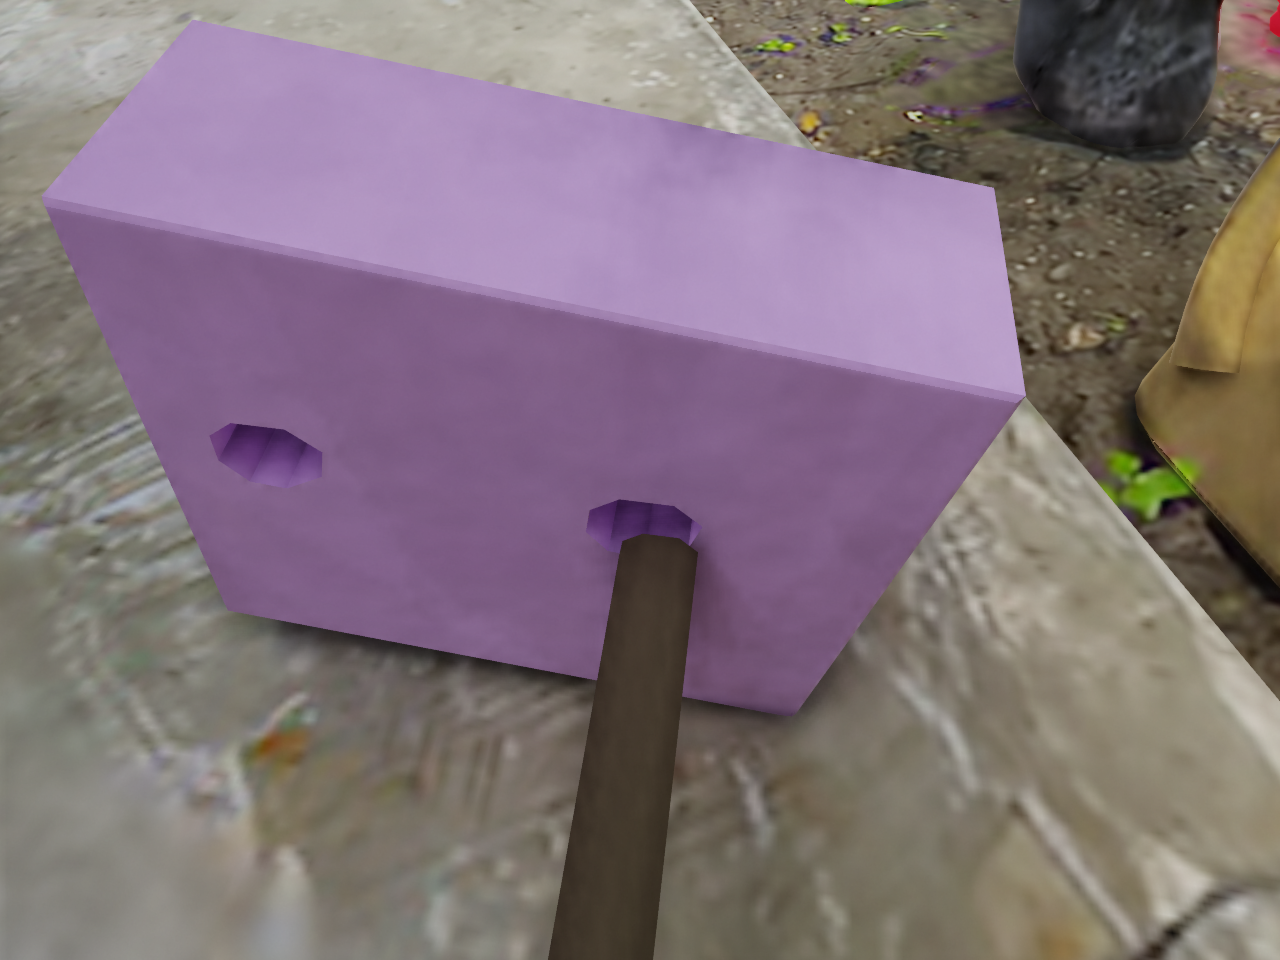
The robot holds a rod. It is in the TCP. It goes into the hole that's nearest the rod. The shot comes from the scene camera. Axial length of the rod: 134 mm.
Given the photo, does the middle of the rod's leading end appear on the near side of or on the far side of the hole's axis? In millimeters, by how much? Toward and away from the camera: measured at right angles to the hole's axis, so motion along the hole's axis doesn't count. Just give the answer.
Far side, 1.9 mm
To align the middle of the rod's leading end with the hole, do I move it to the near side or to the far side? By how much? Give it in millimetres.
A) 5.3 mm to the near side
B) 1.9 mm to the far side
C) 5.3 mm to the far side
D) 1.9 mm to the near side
D
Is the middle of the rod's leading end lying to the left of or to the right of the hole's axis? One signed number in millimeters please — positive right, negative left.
+2.8
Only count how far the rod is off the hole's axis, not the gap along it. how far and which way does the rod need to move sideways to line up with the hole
2.8 mm left
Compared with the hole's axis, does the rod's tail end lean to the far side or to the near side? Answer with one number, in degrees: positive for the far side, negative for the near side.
-5
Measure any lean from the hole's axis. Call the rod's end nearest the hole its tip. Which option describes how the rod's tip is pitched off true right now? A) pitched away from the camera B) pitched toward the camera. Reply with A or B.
A
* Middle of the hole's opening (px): (642, 530)
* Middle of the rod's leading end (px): (657, 554)
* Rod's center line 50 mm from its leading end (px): (608, 896)
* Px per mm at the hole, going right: 6.6
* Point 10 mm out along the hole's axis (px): (633, 586)
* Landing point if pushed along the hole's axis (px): (660, 539)
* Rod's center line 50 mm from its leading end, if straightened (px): (606, 905)
